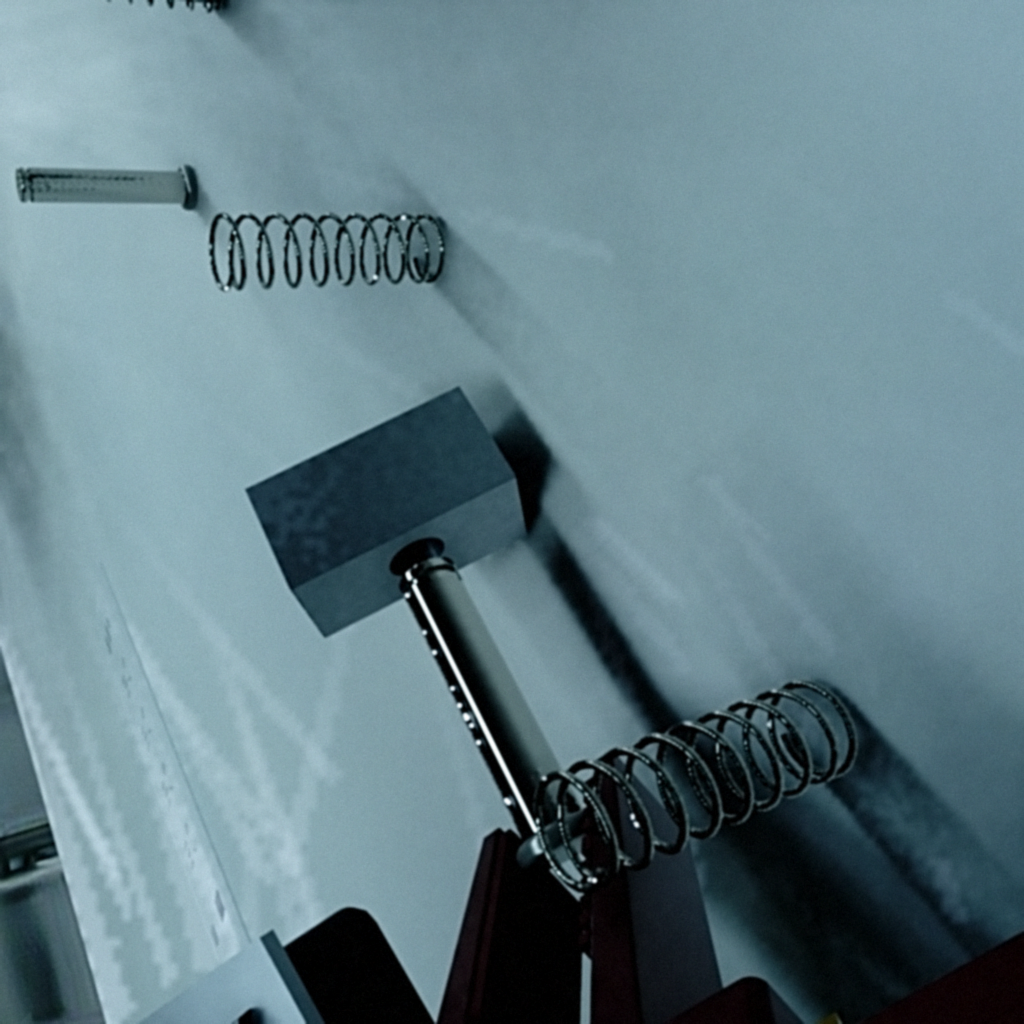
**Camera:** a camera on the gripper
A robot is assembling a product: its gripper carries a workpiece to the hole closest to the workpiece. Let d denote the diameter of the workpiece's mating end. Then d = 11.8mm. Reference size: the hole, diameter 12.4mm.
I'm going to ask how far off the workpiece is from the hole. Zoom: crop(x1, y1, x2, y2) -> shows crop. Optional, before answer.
crop(290, 440, 650, 800)
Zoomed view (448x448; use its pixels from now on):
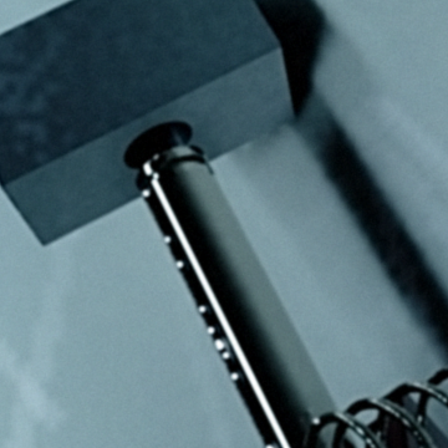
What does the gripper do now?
Move the workpiece 5.5 mm to the far side. Then slide it straight in.
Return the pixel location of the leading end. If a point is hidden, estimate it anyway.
(169, 167)
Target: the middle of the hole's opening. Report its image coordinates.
(158, 145)
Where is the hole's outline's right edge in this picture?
(191, 127)
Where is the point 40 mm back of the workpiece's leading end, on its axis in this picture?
(280, 386)
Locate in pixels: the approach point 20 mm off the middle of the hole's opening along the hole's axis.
(210, 242)
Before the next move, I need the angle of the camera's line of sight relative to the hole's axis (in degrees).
61°
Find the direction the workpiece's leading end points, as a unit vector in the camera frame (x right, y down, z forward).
[-0.44, -0.76, 0.48]
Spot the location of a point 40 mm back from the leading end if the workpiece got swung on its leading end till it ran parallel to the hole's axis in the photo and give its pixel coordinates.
(285, 384)
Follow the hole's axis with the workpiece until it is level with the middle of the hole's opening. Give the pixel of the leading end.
(150, 131)
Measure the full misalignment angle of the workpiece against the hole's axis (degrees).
1°
